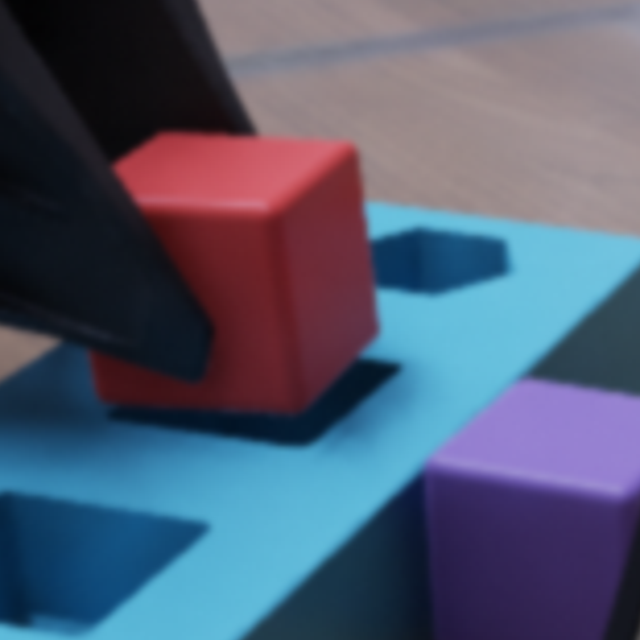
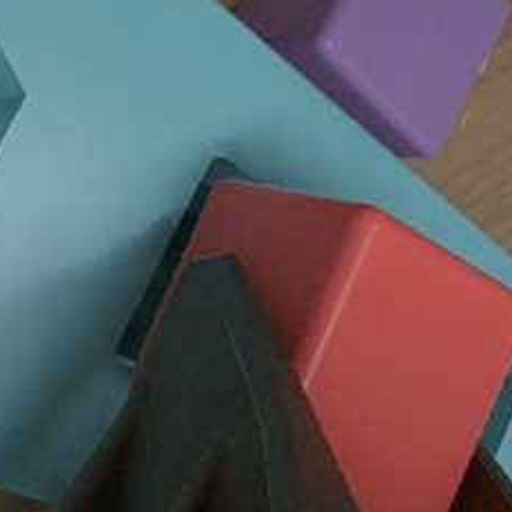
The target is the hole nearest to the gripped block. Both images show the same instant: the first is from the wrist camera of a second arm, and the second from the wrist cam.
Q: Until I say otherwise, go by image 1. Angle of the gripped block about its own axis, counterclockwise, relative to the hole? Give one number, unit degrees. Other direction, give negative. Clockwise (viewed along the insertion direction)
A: 5

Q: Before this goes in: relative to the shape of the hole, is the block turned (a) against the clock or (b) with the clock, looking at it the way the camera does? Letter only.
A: a

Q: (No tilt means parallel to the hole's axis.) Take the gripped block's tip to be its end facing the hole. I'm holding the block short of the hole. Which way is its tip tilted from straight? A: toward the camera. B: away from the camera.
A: A

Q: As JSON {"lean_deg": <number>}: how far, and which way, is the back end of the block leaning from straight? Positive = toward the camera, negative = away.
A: {"lean_deg": -2}

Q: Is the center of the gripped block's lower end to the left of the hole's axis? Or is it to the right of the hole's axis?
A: left

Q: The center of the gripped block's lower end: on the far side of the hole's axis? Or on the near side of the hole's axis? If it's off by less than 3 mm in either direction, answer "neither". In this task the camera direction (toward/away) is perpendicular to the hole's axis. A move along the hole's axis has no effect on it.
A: neither

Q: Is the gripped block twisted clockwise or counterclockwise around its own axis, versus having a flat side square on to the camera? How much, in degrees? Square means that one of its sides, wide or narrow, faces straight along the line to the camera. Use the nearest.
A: clockwise, 27 degrees

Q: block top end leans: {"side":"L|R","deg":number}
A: {"side":"L","deg":2}

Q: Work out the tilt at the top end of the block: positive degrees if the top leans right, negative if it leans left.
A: -2°

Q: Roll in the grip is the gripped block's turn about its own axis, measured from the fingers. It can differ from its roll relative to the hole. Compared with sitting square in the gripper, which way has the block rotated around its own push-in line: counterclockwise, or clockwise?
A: It has rotated counterclockwise, by 2 degrees.

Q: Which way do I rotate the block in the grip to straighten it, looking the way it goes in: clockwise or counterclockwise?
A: clockwise
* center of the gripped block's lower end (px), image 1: [243, 371]
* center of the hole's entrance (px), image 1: [258, 390]
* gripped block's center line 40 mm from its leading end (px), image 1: [214, 173]
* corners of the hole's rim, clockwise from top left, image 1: [99, 418], [214, 336], [407, 364], [306, 449]
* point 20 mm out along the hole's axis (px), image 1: [249, 294]
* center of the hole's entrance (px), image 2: [245, 300]
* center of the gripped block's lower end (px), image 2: [252, 316]
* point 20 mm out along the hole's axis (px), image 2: [311, 322]
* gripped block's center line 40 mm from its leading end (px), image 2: [404, 386]
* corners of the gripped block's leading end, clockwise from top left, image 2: [214, 174], [365, 257], [285, 439], [120, 385]
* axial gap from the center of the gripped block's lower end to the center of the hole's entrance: 0.38 cm
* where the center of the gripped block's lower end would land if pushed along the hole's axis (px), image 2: [241, 312]
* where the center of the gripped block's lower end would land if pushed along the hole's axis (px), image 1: [245, 389]

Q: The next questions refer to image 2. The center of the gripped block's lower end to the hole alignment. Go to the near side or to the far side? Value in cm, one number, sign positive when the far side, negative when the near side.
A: 0.00
